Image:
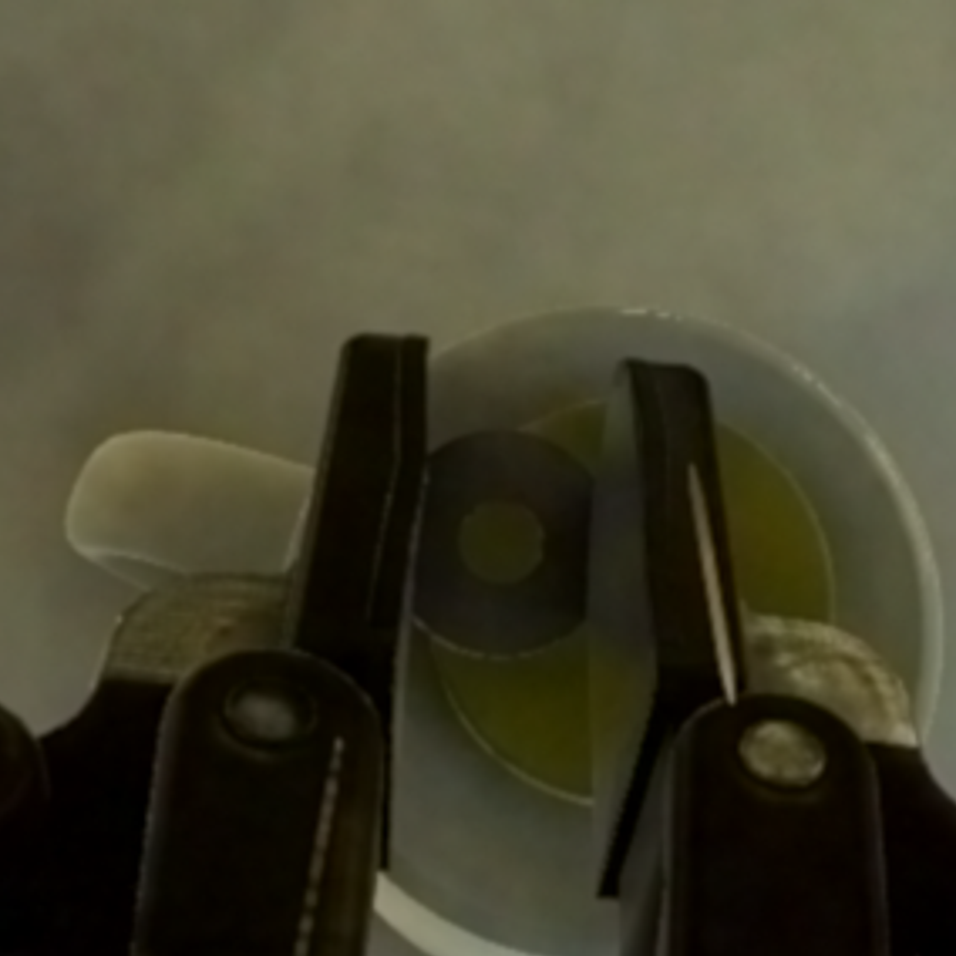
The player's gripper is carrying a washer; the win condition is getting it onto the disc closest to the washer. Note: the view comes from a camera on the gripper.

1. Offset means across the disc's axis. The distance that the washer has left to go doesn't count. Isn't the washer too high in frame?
Yes
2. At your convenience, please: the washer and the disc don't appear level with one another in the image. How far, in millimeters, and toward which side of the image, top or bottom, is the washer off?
Toward the top, 3.2 mm
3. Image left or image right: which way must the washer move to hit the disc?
Image right
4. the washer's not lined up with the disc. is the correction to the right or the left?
to the right
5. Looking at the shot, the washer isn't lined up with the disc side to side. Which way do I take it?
Right
